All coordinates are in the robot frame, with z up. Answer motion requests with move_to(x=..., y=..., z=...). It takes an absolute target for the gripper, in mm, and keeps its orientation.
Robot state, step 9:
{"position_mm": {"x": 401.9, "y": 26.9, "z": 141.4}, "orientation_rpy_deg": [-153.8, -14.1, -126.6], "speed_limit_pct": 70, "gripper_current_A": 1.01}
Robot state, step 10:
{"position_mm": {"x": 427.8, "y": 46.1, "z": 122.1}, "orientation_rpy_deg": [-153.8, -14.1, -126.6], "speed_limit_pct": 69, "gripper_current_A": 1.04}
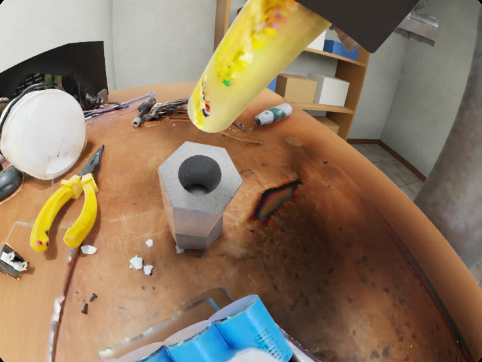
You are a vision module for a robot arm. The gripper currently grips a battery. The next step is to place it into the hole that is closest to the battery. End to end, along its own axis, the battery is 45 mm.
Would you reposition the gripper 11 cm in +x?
move_to(x=537.8, y=46.1, z=122.1)
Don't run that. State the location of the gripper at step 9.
{"x": 401.9, "y": 26.9, "z": 141.4}
